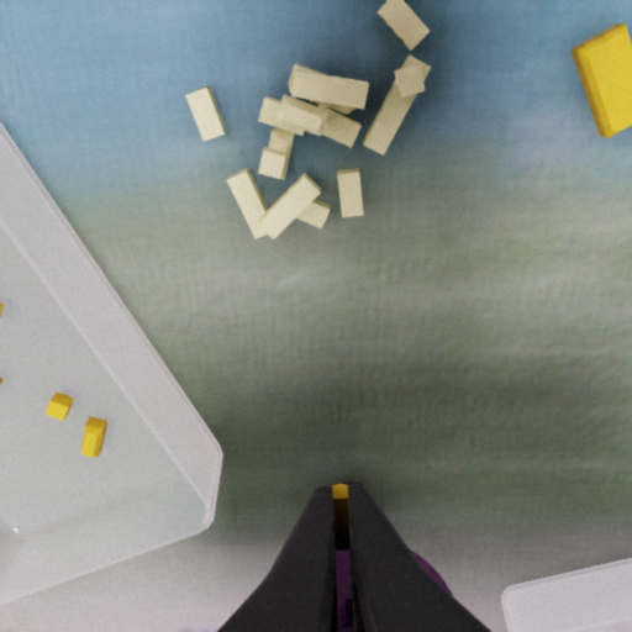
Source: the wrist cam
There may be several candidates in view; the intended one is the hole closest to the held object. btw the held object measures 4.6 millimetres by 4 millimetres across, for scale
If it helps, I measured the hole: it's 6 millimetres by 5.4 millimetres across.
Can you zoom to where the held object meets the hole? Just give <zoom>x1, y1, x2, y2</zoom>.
<zoom>230, 382, 480, 632</zoom>
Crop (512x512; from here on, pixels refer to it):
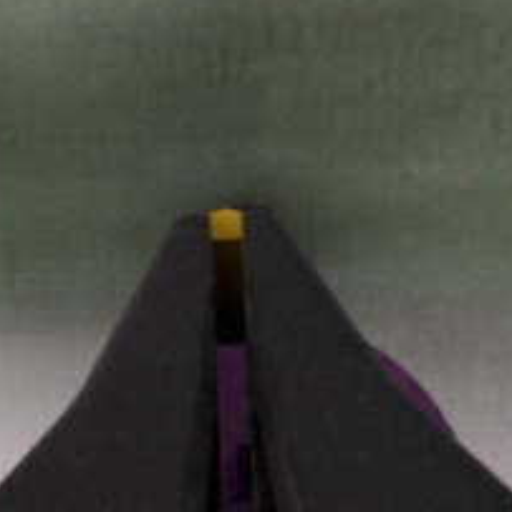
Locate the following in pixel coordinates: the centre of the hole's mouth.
(256, 472)
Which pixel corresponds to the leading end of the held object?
(229, 325)
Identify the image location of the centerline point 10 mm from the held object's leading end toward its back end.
(226, 239)
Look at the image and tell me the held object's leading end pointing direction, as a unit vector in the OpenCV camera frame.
[0.05, 0.90, 0.42]
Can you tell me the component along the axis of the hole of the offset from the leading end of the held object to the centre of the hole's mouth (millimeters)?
13.1 mm
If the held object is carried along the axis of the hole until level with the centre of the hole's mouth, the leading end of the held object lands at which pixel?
(234, 425)
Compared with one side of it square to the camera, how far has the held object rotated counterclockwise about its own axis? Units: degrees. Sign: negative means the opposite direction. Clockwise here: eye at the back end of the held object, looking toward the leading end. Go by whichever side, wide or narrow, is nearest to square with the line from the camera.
0
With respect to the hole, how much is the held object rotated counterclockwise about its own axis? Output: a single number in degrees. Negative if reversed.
0
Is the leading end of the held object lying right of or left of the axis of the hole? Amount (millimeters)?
left, 1.9 mm
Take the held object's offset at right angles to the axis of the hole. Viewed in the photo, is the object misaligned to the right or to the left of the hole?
Left
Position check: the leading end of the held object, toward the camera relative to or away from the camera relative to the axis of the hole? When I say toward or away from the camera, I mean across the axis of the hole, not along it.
away
